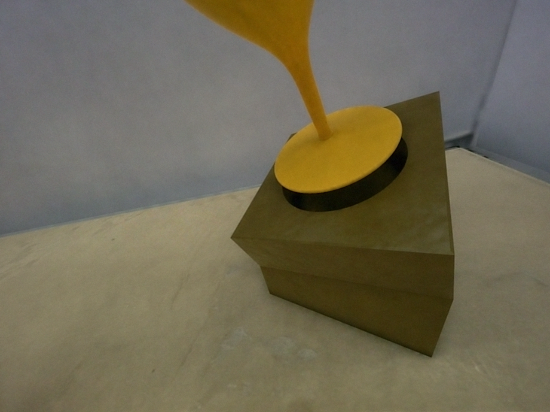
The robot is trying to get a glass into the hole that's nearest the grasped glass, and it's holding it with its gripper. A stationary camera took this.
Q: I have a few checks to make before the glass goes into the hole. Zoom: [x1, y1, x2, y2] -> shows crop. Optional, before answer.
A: [150, 0, 490, 340]
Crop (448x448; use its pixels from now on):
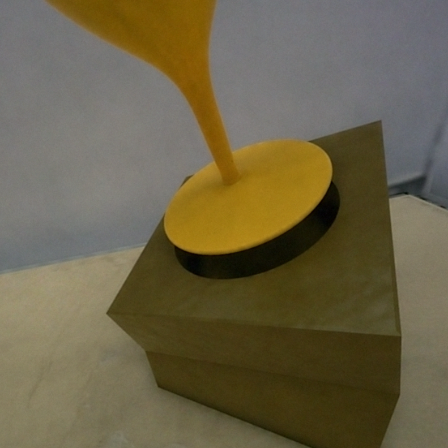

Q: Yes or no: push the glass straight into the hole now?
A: No. Tilt the glass's rear end 4 degrees further from the camera, pivoting on its leading end. Then push it straight in.
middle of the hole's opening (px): (245, 217)
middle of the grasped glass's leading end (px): (237, 194)
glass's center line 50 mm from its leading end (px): (194, 82)
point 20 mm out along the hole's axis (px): (232, 183)
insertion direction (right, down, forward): [0.48, 0.66, 0.58]
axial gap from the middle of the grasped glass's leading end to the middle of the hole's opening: 13.6 mm
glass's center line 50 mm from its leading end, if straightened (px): (192, 81)
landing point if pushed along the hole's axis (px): (246, 216)
